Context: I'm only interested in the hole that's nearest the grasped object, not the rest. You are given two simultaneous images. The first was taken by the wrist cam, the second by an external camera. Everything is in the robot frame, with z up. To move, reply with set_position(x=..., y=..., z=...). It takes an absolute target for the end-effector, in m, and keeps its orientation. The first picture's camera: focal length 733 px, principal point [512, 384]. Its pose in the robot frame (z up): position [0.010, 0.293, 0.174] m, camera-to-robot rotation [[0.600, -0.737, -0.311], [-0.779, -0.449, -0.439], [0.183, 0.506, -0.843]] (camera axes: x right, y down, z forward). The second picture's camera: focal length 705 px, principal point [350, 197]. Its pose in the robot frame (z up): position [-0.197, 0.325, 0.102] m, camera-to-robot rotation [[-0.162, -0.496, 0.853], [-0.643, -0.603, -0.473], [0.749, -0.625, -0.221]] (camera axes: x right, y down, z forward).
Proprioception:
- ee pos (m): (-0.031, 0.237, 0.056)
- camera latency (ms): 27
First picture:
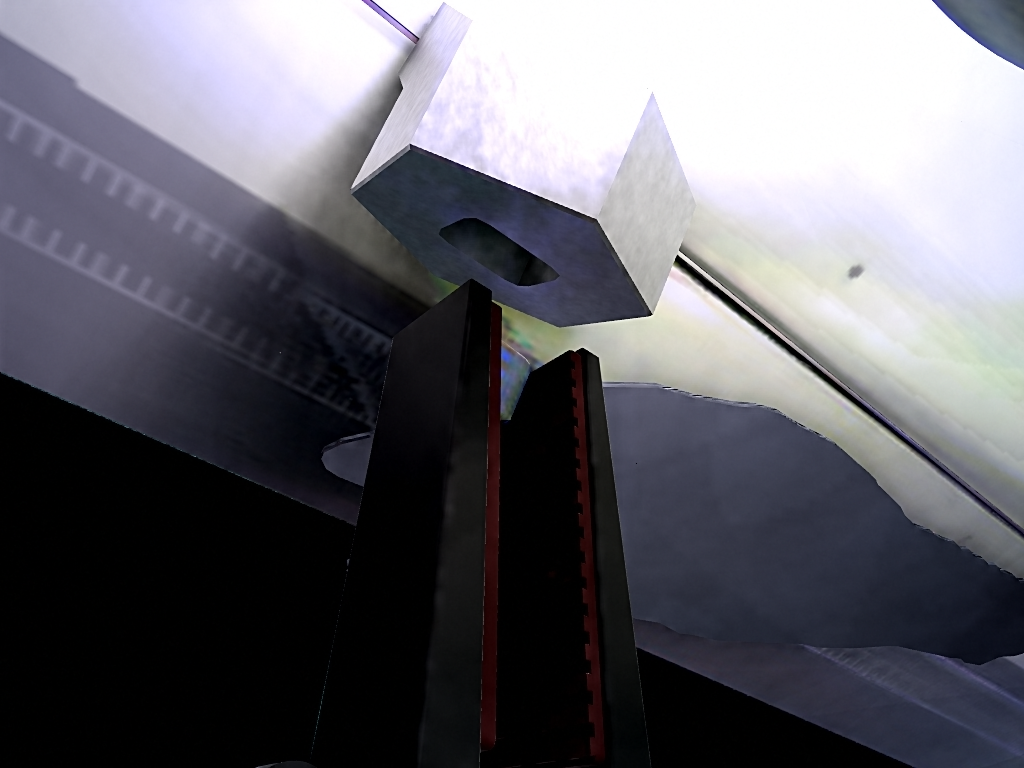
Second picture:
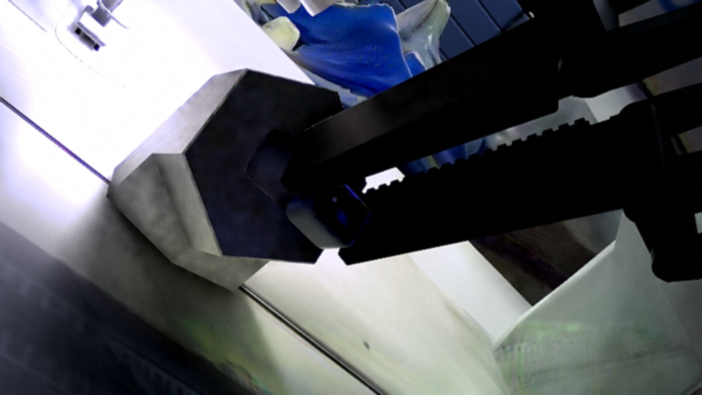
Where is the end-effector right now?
(-0.031, 0.237, 0.056)
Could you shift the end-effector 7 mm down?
set_position(x=-0.031, y=0.237, z=0.049)
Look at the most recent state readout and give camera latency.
27 ms
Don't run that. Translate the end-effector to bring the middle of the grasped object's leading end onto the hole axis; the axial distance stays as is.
set_position(x=-0.026, y=0.246, z=0.063)
